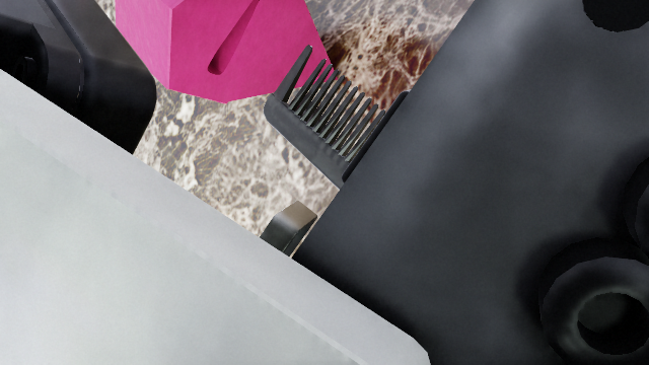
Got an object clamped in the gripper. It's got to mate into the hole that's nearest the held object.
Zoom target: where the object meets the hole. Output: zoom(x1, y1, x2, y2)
zoom(180, 0, 450, 270)
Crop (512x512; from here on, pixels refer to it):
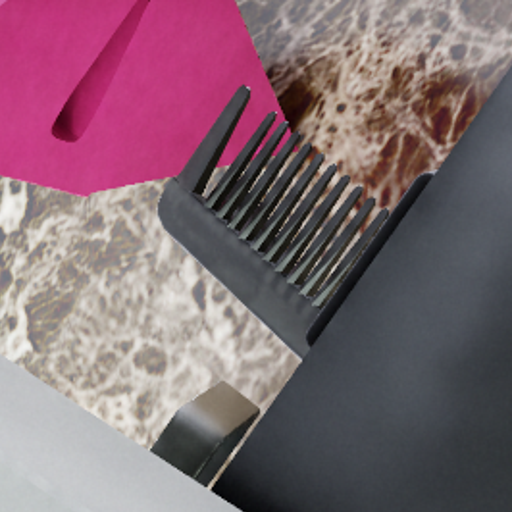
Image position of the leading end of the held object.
(198, 150)
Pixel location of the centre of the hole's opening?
(103, 68)
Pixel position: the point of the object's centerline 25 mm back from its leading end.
(307, 245)
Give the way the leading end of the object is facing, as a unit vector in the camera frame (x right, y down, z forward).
[-0.66, -0.63, 0.41]
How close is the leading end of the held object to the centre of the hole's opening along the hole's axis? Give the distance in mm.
28.9 mm
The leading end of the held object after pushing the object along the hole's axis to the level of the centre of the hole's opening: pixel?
(88, 57)
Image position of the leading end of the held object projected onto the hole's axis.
(211, 160)
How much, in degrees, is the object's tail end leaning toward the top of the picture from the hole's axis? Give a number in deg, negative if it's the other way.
0
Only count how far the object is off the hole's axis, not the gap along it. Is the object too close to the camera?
Yes.
